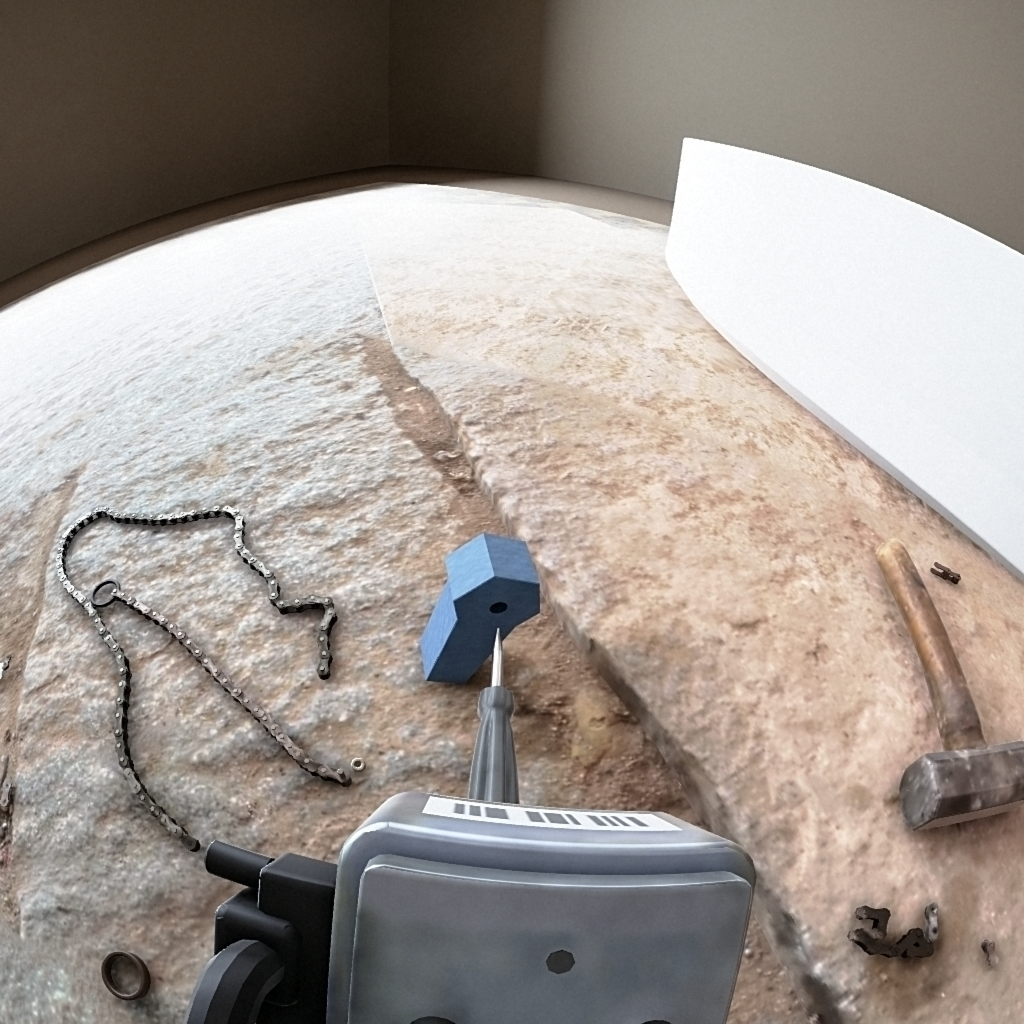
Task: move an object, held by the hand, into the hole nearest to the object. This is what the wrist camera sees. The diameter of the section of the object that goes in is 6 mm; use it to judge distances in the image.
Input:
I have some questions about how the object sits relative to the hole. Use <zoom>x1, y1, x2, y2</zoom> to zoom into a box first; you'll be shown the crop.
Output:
<zoom>430, 560, 550, 680</zoom>
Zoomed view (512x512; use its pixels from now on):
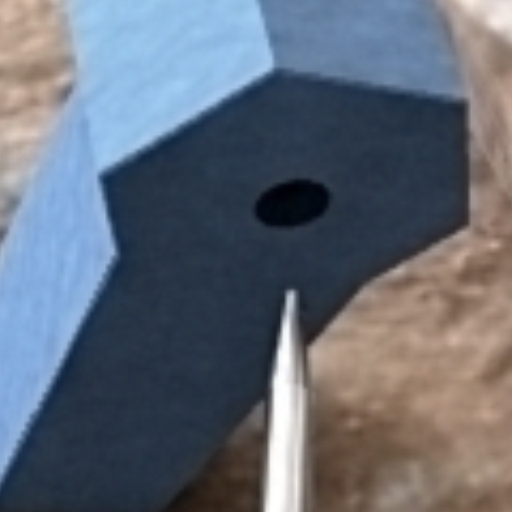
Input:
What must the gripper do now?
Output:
Swing the object's rear end 9 degrees to the right and 20 degrees away from the viewer, pivoting on its leading end. Shift the object 2.9 mm to the right. Then push it straight in.
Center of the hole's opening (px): (292, 204)
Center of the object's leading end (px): (292, 297)
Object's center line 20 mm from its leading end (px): (289, 397)
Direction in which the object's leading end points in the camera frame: [0.00, -0.42, 0.91]
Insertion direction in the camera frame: [-0.22, -0.66, 0.71]
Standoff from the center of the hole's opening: 13.6 mm
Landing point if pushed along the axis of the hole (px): (272, 214)
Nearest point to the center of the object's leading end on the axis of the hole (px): (313, 287)
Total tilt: 22 degrees
